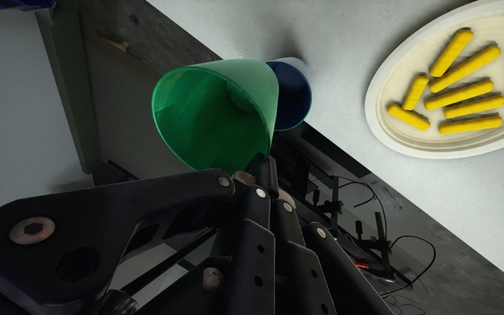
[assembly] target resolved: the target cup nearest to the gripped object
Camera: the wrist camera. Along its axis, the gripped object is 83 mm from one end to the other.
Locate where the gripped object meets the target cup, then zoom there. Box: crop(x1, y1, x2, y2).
crop(150, 0, 370, 220)
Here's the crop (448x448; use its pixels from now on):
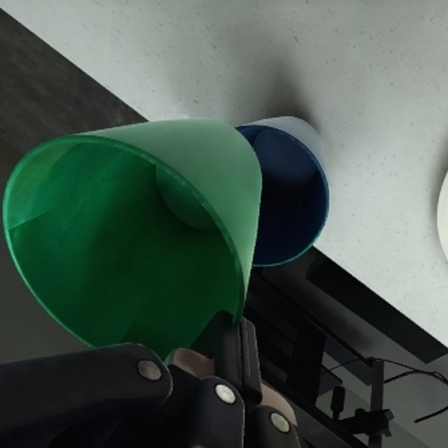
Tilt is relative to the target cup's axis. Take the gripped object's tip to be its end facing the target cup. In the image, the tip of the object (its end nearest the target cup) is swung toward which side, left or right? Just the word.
left
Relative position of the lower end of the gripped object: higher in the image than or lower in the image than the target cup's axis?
Higher
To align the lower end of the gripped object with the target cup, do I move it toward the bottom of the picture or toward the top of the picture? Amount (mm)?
Down, 23.3 mm
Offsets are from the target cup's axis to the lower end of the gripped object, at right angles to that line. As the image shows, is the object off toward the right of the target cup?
No
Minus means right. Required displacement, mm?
-15.0 mm
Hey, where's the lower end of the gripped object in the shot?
[206, 179]
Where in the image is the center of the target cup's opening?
[254, 204]
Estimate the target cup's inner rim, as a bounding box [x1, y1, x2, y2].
[189, 128, 326, 264]
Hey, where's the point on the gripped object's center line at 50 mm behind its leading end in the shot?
[161, 227]
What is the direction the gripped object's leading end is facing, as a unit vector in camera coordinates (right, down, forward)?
[0.32, -0.61, 0.72]
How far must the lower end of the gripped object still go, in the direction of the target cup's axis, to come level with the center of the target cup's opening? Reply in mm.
33.4 mm
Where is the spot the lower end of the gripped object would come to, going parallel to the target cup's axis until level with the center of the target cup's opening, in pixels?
[229, 156]
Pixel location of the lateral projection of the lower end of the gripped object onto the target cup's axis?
[235, 231]
